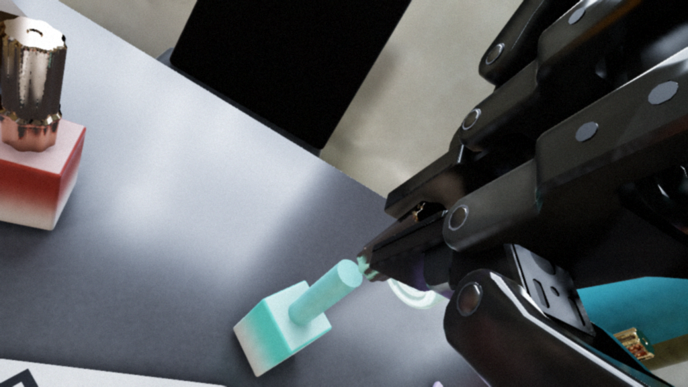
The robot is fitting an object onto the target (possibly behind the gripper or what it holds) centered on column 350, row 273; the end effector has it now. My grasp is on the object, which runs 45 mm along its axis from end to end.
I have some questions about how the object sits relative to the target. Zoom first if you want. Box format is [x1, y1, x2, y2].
[300, 230, 400, 330]
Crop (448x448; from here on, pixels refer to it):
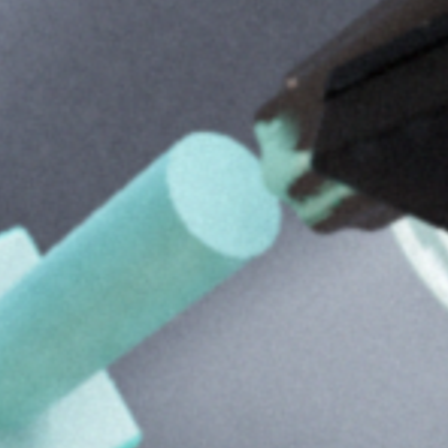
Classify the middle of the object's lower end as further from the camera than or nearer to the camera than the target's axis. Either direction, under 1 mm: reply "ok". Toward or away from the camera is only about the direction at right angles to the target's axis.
further
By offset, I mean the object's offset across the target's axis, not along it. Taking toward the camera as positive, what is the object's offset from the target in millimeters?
-5.8 mm
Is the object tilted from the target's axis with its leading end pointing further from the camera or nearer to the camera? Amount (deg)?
21° further
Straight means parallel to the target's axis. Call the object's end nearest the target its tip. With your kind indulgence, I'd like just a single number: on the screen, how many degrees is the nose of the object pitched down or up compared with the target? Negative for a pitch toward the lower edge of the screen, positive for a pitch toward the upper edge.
+2°
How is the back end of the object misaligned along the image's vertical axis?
Tilted down
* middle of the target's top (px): [224, 193]
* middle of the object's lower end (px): [336, 148]
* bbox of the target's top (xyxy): [167, 132, 280, 257]
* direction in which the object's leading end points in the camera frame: [-0.33, 0.41, 0.85]
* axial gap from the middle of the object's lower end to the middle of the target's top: 8.2 mm
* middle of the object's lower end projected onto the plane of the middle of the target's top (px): [280, 190]
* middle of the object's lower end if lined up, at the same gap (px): [280, 149]
